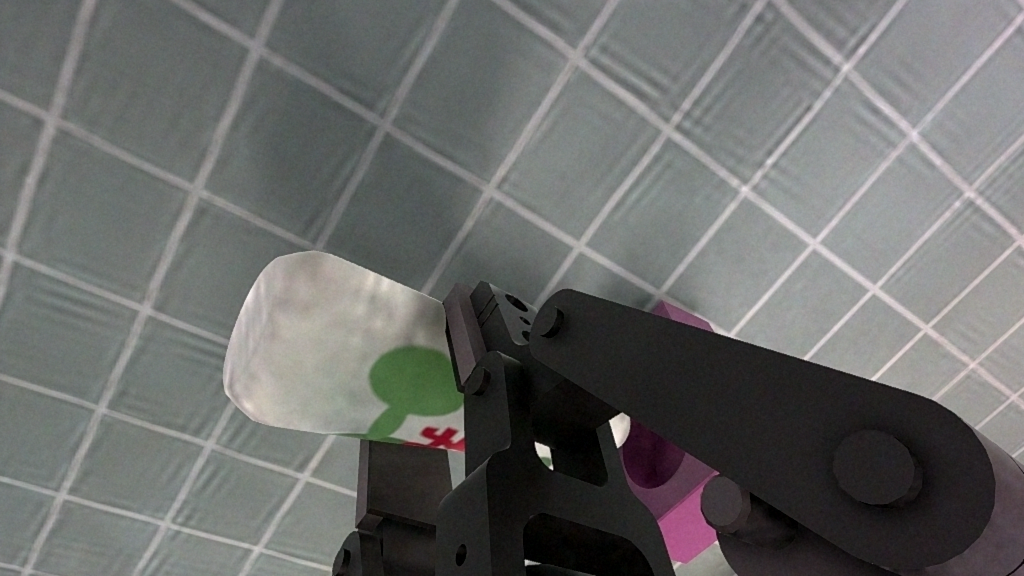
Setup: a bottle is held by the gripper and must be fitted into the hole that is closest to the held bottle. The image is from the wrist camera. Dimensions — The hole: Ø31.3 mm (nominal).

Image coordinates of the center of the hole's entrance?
x=653, y=437
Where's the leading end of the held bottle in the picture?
x=610, y=425
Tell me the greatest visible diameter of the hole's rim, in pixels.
100 px
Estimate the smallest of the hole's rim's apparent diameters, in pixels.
64 px
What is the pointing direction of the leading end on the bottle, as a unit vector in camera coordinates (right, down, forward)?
[0.74, 0.33, 0.58]
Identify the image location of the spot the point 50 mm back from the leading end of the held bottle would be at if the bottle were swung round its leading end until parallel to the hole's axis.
x=479, y=377
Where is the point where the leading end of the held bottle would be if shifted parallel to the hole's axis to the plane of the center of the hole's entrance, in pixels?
x=628, y=431
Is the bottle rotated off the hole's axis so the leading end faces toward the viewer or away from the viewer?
Away
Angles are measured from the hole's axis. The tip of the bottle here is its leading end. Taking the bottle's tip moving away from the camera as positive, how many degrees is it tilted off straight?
17°
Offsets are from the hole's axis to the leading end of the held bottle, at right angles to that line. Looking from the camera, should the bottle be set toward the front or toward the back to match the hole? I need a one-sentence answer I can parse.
It should be set toward the front.
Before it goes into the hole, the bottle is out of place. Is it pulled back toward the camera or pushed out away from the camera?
Pushed out
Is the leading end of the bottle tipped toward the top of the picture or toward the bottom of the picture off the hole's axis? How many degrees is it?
Up, 2°
